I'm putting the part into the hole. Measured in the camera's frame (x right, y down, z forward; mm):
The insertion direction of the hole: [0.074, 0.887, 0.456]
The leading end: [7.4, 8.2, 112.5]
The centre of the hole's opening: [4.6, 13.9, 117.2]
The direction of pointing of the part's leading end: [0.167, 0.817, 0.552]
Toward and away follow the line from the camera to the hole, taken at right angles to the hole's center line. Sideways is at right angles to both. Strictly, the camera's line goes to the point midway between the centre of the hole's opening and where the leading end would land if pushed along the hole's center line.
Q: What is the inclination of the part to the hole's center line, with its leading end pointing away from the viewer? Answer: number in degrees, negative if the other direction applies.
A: 7
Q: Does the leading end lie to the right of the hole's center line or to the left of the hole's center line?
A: Right
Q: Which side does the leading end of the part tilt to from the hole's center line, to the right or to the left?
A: Right
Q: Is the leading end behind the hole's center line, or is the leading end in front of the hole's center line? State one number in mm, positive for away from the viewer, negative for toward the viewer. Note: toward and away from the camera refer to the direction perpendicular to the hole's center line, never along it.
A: -1.5
